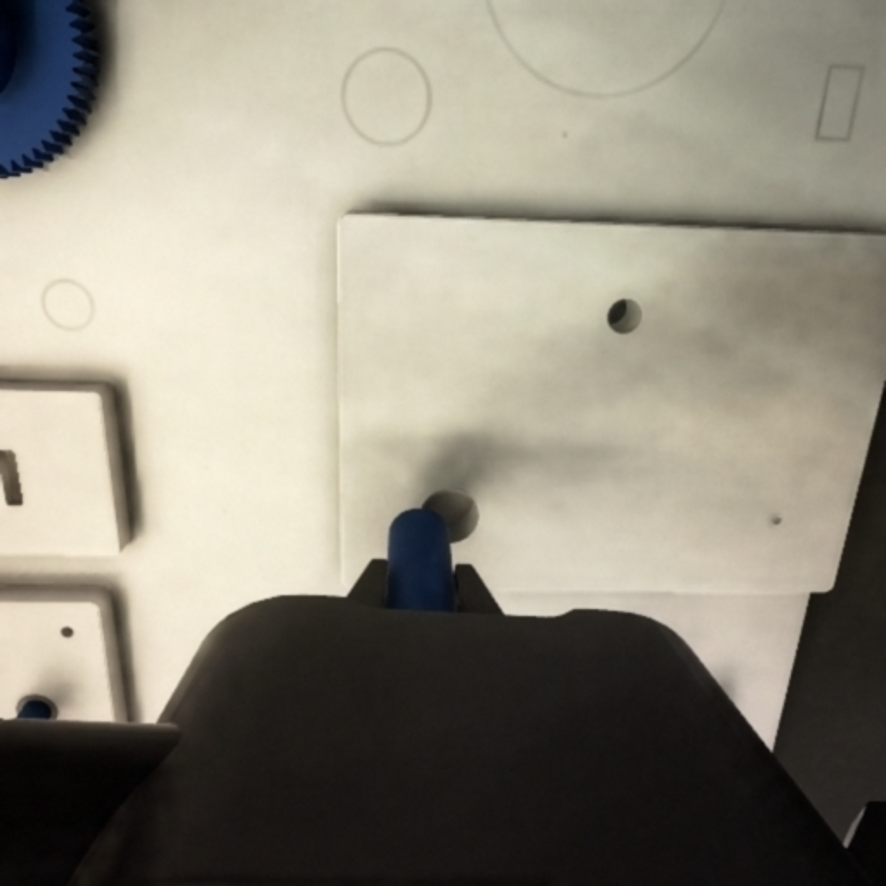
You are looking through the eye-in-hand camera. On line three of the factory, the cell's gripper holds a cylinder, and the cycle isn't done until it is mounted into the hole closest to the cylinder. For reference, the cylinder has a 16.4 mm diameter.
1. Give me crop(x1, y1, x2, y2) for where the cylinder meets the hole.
crop(330, 450, 520, 640)
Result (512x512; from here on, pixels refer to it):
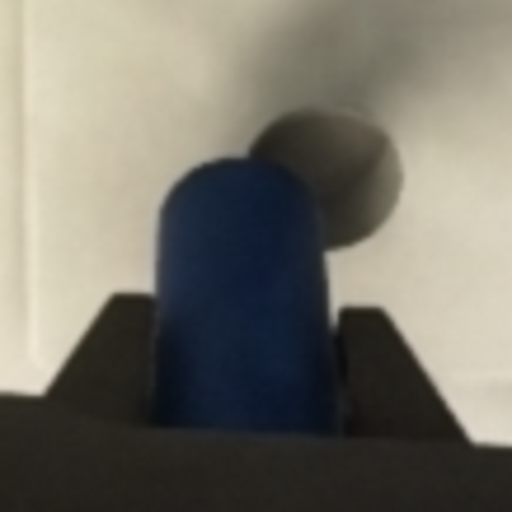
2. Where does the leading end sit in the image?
(240, 224)
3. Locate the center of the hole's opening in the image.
(323, 179)
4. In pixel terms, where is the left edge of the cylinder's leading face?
(157, 231)
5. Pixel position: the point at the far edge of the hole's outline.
(328, 250)
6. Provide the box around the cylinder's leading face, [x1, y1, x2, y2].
[157, 153, 322, 292]
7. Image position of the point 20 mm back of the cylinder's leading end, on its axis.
(242, 344)
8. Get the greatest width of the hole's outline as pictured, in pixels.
159
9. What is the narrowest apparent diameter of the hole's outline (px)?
142
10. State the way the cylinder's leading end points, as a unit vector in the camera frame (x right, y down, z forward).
[-0.04, -0.43, 0.90]
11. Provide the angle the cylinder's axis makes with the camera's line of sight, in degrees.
33
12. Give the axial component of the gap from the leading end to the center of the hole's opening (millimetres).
11.1
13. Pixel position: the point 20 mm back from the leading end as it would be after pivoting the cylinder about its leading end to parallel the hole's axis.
(243, 324)
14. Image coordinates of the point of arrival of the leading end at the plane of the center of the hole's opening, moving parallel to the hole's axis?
(238, 177)
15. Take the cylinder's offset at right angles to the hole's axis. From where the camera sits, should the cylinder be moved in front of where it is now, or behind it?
behind
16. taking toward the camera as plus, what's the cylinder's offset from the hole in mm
+1.1 mm
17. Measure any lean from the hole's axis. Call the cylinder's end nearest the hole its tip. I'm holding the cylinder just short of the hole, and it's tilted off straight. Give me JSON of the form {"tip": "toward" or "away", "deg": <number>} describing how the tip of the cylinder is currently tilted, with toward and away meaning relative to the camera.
{"tip": "toward", "deg": 6}
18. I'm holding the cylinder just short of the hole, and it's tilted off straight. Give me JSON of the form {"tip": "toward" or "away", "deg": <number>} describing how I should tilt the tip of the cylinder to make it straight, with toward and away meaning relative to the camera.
{"tip": "away", "deg": 6}
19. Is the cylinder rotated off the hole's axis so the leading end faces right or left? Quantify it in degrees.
1° right
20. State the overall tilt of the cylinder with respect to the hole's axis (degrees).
6
